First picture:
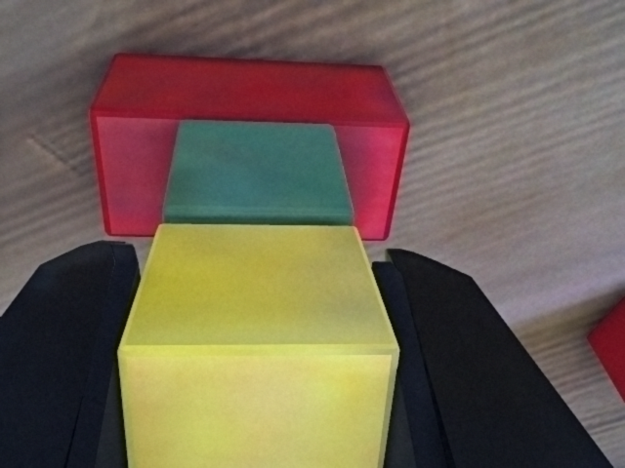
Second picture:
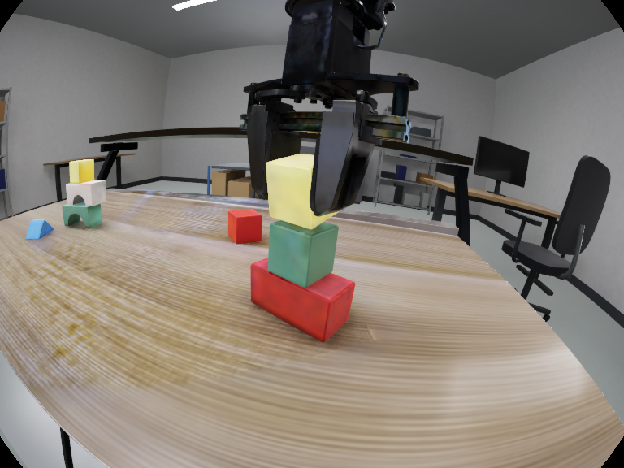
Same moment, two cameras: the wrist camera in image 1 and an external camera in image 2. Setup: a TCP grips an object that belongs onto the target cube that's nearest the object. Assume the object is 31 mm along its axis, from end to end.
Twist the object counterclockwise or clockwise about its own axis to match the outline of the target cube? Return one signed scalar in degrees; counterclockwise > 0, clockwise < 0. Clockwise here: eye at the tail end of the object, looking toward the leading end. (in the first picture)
0
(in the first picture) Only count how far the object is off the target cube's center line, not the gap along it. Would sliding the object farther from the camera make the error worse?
No
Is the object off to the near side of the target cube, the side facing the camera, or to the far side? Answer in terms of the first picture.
near
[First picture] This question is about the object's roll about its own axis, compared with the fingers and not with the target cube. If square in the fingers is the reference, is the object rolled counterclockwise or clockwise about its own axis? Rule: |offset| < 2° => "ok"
ok
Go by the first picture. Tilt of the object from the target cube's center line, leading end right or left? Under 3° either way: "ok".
ok
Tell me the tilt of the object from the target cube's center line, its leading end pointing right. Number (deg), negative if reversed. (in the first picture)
0
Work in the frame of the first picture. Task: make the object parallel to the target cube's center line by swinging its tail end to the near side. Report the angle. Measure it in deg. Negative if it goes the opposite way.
-11
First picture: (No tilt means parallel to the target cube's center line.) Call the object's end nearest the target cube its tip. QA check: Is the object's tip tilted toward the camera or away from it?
The tip is tilted 11° away from the camera.
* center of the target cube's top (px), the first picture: [257, 285]
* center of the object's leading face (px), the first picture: [257, 307]
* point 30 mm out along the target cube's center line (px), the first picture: [260, 445]
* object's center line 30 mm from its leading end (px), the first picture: [259, 451]
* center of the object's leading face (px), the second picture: [305, 214]
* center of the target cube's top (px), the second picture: [305, 223]
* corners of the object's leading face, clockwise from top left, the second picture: [269, 217], [300, 201], [340, 211], [311, 230]
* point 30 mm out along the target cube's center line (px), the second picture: [310, 171]
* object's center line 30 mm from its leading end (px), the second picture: [304, 161]
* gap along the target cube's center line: 5.9 mm
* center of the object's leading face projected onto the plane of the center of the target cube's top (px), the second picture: [304, 224]
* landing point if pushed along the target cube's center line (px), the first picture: [257, 282]
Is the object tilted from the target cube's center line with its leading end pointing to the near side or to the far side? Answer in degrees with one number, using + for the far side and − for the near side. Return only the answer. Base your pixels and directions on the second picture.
+10
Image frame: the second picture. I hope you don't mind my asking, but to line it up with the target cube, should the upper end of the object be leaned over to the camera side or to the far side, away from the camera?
Far side
